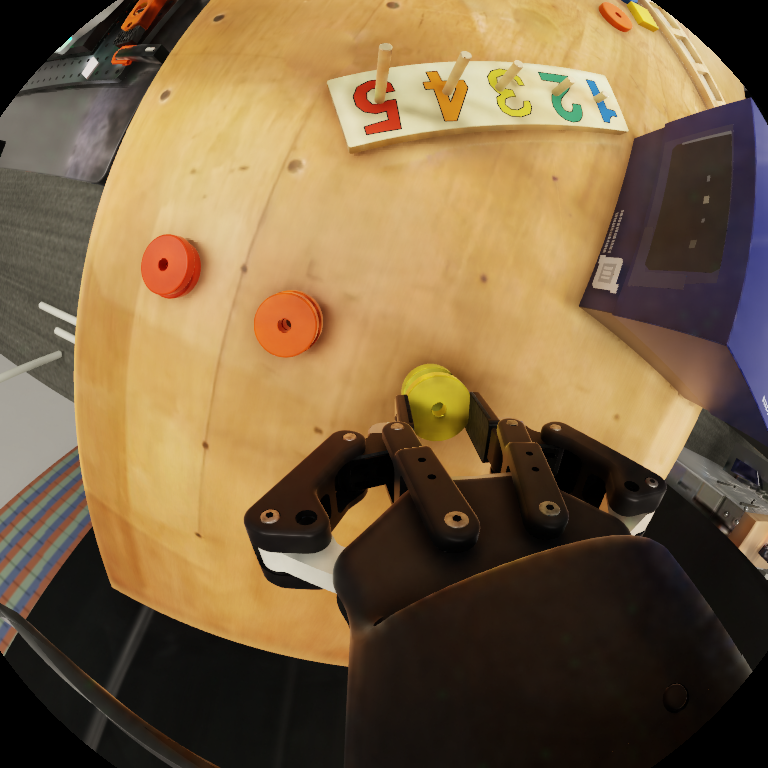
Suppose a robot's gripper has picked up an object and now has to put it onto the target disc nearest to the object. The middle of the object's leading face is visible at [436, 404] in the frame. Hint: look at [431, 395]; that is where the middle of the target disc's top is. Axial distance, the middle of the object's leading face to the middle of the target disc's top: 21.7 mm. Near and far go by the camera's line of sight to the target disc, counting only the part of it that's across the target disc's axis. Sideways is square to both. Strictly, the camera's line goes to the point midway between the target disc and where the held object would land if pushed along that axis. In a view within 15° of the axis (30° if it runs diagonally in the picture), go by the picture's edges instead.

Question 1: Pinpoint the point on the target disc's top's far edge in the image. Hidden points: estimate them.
[444, 417]
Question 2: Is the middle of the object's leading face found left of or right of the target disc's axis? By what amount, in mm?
0.5 mm left
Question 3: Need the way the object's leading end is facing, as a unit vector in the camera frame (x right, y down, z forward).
[-0.01, -0.24, 0.97]
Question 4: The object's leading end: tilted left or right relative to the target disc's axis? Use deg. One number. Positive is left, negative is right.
-0.4
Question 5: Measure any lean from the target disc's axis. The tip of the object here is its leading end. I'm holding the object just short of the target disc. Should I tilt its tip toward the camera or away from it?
Toward the camera.
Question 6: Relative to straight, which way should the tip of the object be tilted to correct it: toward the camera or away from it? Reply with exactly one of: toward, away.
toward
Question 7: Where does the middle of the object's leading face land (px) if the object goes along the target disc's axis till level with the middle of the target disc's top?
[428, 391]
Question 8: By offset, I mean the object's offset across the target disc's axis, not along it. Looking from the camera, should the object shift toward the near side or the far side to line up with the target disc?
Far side
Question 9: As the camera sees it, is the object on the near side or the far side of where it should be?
the near side
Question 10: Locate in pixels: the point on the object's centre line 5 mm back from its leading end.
[437, 407]
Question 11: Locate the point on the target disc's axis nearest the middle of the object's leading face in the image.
[439, 409]
